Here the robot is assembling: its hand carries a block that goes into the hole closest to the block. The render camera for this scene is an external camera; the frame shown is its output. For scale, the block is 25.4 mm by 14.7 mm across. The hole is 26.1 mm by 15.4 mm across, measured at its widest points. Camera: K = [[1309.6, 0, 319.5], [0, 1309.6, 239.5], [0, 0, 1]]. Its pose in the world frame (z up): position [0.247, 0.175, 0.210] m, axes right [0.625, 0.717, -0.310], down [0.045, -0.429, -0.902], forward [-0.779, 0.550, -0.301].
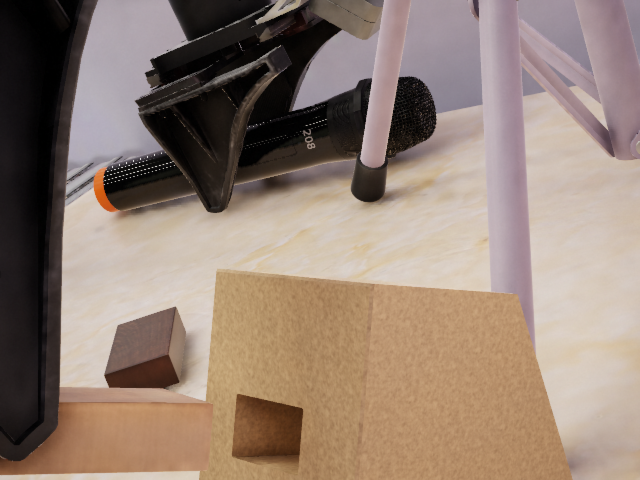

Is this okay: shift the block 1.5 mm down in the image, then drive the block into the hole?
Not yet. Swing the block's tail end 6.7° closer to the camera, pivoting on its leading end. Then make that move, and slide it straight in.

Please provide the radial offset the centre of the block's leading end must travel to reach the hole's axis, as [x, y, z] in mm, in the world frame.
[0.1, -0.8, -1.3]

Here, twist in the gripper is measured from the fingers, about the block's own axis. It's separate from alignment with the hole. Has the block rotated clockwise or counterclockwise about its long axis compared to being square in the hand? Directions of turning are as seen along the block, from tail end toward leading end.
clockwise

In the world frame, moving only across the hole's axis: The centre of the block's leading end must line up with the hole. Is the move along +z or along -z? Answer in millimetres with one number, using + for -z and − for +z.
+1.3

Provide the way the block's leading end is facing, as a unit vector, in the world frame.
[0.12, 0.86, -0.49]

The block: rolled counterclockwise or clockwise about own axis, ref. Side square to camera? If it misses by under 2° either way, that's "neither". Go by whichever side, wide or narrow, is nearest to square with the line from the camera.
clockwise
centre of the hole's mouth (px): (266, 433)
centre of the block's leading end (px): (185, 428)
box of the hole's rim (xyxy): [231, 393, 303, 476]
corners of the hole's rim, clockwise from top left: (236, 393), (303, 408), (297, 476), (231, 457)
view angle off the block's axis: 63.4°
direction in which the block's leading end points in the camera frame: [0.84, 0.07, 0.53]
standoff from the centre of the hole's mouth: 22.5 mm
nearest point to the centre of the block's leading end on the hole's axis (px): (185, 435)
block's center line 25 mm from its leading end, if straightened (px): (86, 430)
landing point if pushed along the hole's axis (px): (266, 426)
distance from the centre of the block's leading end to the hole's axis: 1.6 mm
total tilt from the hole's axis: 6.7°
